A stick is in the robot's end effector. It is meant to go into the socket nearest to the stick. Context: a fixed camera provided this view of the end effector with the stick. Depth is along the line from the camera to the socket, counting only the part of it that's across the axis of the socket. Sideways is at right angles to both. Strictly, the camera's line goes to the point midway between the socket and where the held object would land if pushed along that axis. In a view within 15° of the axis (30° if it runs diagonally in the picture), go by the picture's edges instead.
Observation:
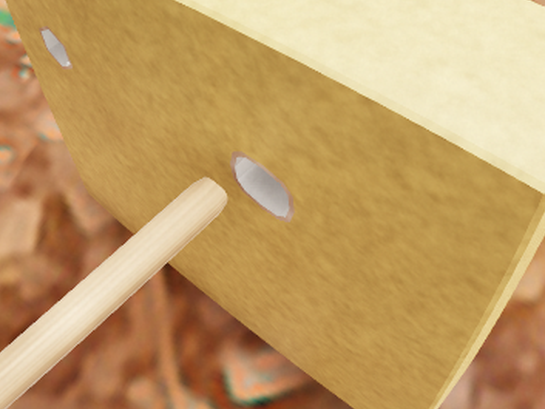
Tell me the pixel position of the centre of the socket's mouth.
[261, 187]
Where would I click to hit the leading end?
[215, 189]
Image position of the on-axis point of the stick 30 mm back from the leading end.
[47, 341]
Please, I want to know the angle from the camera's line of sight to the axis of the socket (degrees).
65°
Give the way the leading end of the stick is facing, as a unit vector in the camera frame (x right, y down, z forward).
[0.67, -0.59, 0.45]
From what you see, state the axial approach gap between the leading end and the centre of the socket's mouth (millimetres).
3.8 mm
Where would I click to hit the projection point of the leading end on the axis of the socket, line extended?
[242, 205]
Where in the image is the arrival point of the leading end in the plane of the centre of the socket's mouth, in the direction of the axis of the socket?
[235, 172]
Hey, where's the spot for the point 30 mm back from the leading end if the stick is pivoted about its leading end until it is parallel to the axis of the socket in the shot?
[46, 340]
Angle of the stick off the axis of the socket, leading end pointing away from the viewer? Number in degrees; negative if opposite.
0
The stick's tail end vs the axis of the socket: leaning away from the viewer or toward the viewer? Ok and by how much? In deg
0°
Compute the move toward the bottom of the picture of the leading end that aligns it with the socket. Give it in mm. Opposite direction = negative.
3.9
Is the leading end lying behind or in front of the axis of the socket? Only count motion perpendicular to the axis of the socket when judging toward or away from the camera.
Behind
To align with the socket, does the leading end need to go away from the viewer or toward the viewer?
Toward
